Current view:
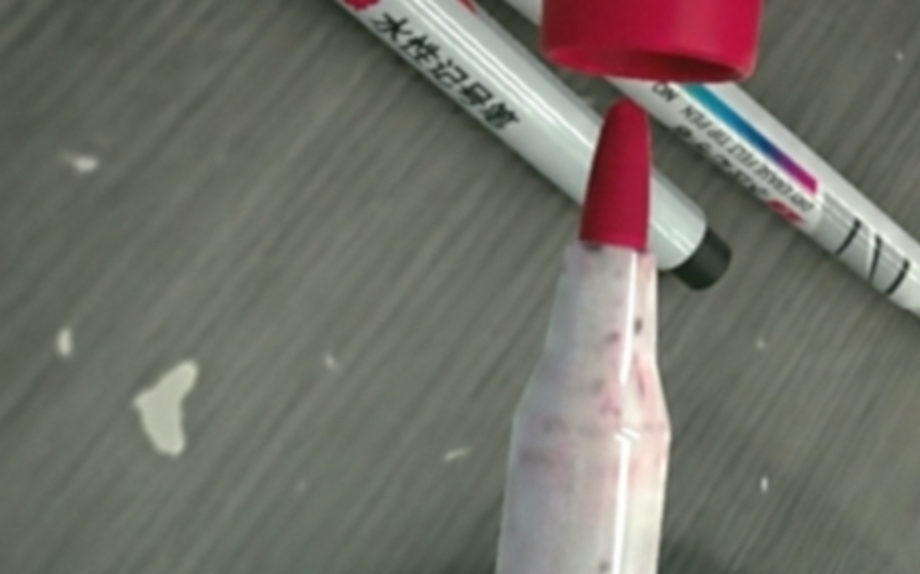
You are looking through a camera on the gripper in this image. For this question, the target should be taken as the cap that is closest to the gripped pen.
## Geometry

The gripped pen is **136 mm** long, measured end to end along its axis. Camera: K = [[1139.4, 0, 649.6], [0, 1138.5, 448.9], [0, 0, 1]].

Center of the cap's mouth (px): (645, 66)
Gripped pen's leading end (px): (628, 100)
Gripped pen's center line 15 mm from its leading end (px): (594, 402)
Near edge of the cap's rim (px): (647, 51)
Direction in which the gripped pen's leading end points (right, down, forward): [0.12, -0.98, -0.17]
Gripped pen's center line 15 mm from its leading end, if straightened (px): (601, 403)
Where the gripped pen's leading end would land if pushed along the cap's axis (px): (632, 59)
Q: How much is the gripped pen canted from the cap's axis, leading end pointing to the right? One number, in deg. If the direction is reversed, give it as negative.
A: 1
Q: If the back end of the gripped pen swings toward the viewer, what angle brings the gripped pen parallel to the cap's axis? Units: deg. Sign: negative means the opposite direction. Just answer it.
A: 0
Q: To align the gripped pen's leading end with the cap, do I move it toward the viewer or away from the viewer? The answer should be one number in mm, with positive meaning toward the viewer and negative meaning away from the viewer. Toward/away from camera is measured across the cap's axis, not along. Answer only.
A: -2
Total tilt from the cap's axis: 1°
